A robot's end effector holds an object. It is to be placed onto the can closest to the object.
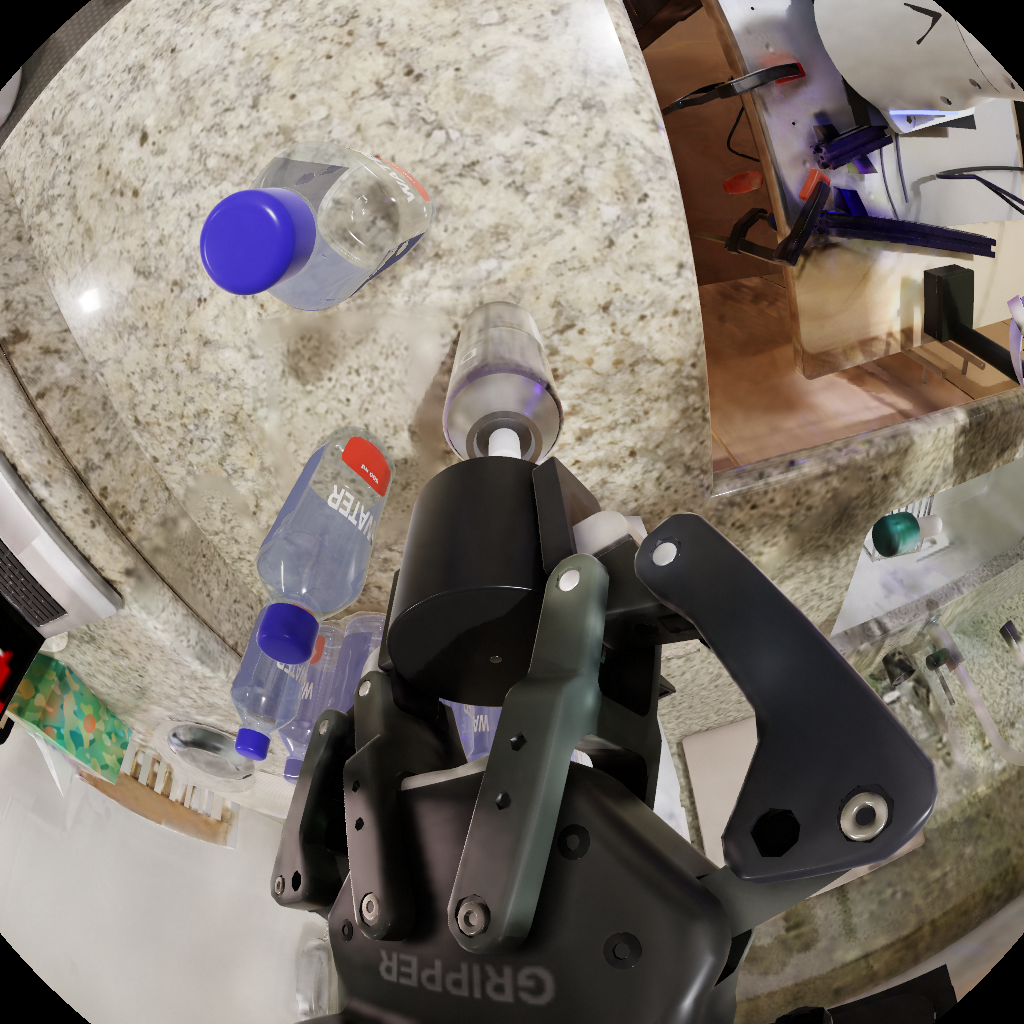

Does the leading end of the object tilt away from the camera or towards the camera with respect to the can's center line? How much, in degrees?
0°
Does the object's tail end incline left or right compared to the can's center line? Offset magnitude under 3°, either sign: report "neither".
neither
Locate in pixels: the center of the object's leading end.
(495, 527)
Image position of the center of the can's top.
(505, 464)
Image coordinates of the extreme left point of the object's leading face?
(412, 528)
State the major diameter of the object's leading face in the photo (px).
167 px
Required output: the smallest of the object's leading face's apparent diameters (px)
128 px
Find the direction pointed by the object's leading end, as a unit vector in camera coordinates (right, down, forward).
[-0.03, -0.63, 0.78]
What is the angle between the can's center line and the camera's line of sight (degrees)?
33°
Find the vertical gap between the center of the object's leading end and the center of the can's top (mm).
33.7 mm
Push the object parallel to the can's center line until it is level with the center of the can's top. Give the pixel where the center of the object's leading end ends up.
(495, 466)
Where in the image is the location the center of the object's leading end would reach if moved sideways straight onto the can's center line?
(507, 525)
